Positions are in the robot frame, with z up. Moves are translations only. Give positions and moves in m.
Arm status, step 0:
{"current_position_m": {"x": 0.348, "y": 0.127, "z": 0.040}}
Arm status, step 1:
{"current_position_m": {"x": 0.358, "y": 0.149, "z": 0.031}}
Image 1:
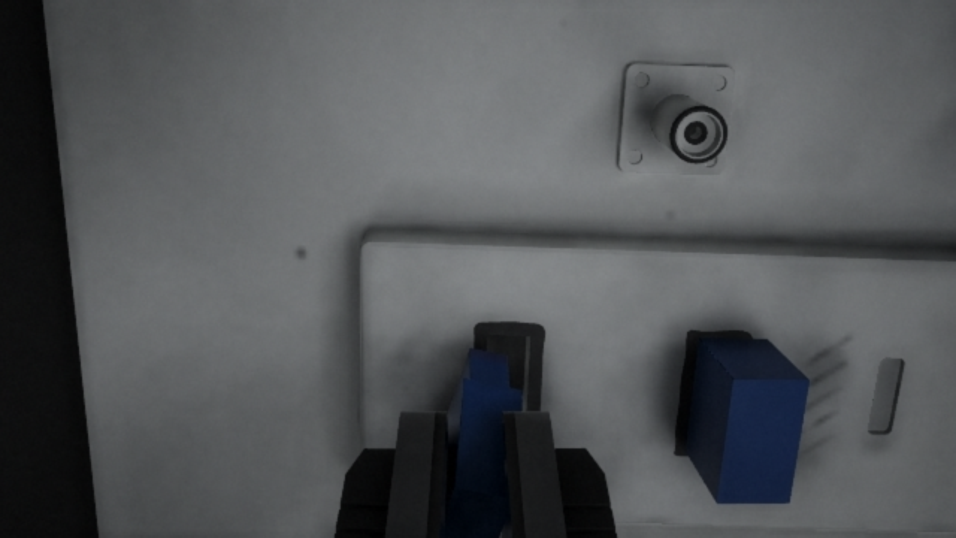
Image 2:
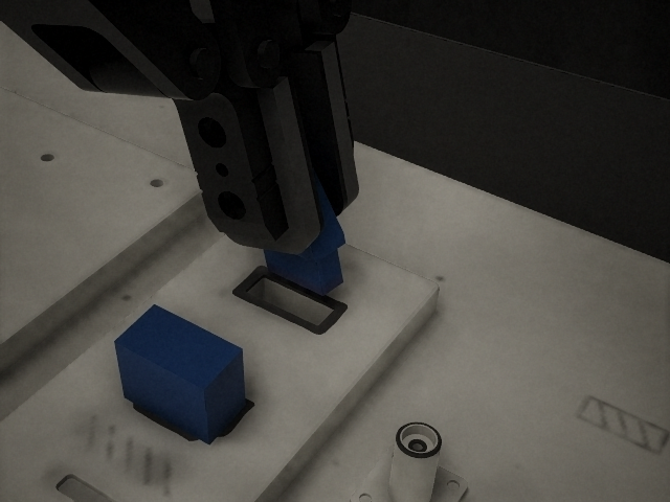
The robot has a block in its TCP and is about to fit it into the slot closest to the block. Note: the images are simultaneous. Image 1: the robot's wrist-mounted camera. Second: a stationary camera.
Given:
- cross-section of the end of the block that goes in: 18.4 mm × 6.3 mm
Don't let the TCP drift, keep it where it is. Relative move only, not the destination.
{"x": 0.000, "y": 0.000, "z": 0.000}

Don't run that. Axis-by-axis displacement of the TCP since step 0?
{"x": 0.010, "y": 0.022, "z": -0.009}
